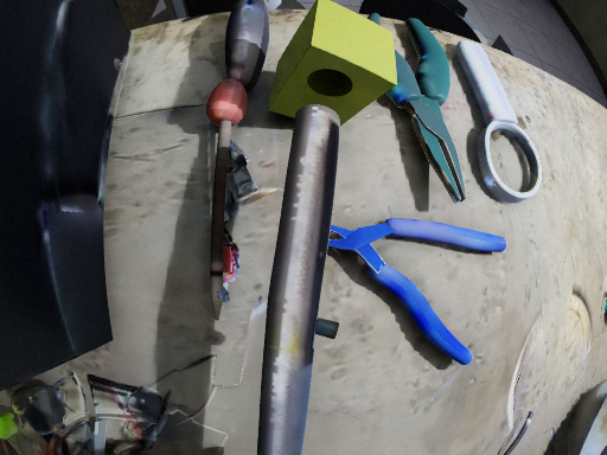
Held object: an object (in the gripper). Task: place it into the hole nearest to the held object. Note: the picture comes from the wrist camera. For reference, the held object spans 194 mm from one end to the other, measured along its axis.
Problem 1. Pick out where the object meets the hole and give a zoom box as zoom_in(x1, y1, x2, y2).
zoom_in(180, 0, 470, 290)
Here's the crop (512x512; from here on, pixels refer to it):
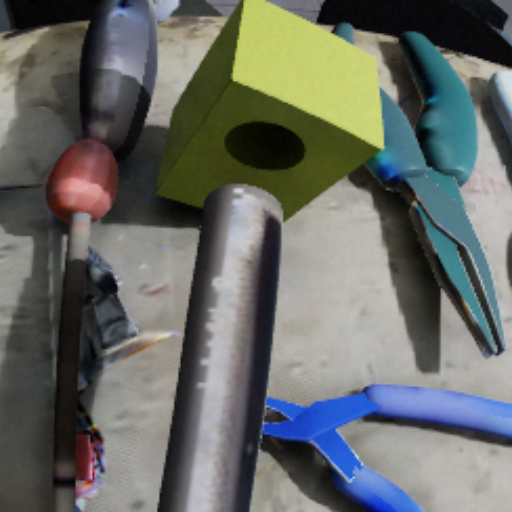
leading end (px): (243, 206)
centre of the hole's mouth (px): (264, 147)
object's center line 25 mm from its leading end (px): (232, 302)
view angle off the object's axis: 55 degrees
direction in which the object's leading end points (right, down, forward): [0.11, -0.97, 0.21]
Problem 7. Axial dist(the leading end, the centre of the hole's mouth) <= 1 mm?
no
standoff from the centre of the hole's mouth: 18.9 mm
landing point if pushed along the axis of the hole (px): (250, 145)
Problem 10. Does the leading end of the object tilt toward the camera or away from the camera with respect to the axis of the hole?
away
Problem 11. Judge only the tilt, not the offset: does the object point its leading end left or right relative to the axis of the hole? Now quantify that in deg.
0 degrees
